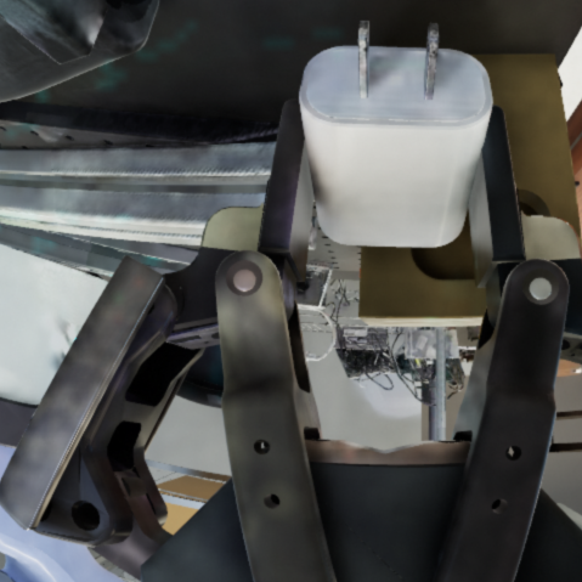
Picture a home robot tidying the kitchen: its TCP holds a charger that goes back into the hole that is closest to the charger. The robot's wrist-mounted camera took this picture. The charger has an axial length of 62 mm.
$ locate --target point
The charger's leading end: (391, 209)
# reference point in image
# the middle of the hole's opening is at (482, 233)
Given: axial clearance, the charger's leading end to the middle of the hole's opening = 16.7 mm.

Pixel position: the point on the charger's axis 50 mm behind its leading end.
(396, 71)

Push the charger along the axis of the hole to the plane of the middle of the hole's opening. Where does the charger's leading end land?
(394, 226)

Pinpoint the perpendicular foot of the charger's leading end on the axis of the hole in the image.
(489, 218)

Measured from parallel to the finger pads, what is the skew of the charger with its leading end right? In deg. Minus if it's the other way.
0

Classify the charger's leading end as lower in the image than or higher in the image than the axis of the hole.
higher

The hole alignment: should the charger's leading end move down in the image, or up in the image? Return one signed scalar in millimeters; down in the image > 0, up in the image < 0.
+3.1

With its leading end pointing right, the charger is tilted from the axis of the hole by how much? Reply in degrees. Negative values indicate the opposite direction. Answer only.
-4

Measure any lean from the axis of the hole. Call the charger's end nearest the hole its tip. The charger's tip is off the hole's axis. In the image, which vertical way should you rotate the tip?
Up
